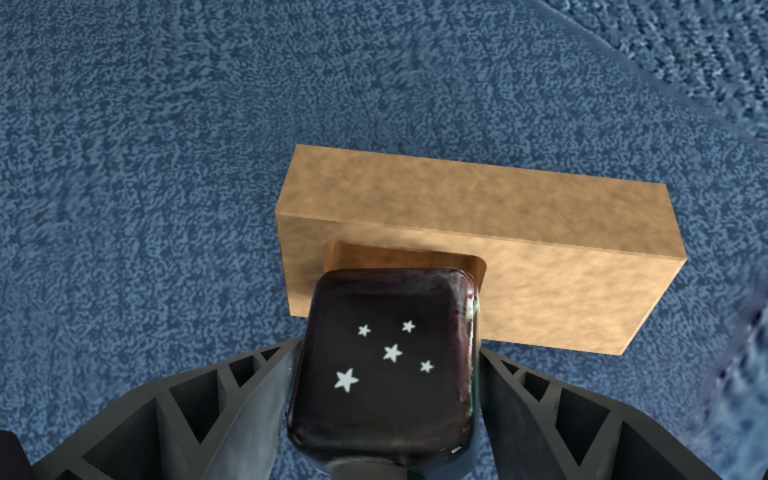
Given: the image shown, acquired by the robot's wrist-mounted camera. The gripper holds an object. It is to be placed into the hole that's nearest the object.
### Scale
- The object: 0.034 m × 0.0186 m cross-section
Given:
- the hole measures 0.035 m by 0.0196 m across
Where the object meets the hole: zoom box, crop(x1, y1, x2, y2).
crop(270, 120, 630, 480)
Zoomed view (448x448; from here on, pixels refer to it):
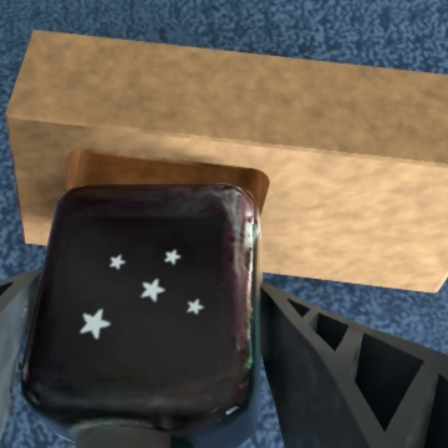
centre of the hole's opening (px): (164, 194)
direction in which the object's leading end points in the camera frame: [0.11, -0.81, 0.58]
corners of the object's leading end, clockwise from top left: (57, 183), (253, 181), (260, 238), (84, 237)

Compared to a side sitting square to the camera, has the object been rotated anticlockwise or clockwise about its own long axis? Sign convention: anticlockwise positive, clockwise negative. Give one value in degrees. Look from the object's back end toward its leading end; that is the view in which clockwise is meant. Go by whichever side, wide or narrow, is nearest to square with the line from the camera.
13.0

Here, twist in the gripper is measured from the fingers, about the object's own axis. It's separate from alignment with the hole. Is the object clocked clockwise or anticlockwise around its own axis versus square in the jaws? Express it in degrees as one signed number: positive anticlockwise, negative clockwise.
12.3

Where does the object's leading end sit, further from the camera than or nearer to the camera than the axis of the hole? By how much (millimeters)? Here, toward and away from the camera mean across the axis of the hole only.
0 mm

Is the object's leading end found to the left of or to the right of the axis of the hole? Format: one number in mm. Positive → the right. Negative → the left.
0

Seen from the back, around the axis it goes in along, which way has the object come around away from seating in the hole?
Counterclockwise

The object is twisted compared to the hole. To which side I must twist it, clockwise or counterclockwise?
Clockwise
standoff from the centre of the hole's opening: 4 mm

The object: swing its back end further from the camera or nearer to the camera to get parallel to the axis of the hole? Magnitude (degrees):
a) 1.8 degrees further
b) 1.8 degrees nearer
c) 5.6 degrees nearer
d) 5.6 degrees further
c

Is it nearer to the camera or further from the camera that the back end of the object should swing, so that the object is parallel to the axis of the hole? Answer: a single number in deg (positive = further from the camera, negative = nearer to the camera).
-5.6
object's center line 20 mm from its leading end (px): (149, 320)
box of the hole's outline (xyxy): [64, 146, 273, 237]
